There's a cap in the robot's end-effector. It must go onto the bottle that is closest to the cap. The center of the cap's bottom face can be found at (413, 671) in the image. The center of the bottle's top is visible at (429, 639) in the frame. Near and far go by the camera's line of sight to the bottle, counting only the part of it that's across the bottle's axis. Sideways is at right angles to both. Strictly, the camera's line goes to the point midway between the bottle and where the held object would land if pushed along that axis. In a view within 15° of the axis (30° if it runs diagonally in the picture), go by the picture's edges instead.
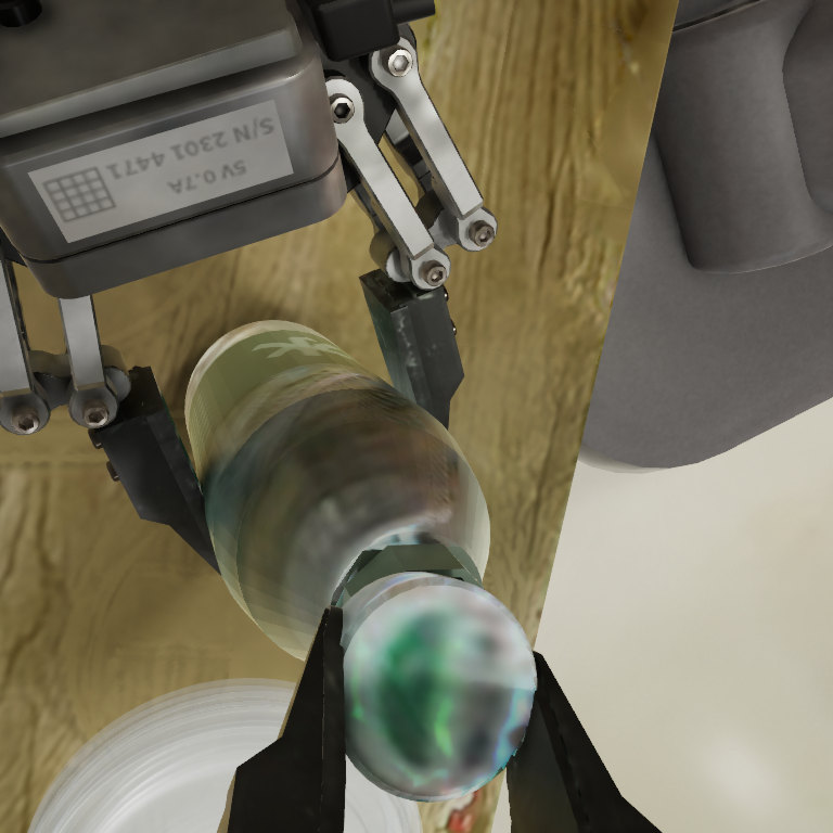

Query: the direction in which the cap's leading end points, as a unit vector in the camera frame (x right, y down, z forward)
[-0.24, 0.08, 0.97]

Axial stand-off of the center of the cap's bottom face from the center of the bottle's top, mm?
5.5 mm

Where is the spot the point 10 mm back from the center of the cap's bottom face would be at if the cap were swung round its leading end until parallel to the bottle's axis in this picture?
(433, 706)

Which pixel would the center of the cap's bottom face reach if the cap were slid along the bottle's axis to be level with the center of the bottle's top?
(403, 655)

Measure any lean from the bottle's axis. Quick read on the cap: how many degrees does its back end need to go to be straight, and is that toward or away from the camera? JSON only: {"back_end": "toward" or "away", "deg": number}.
{"back_end": "away", "deg": 17}
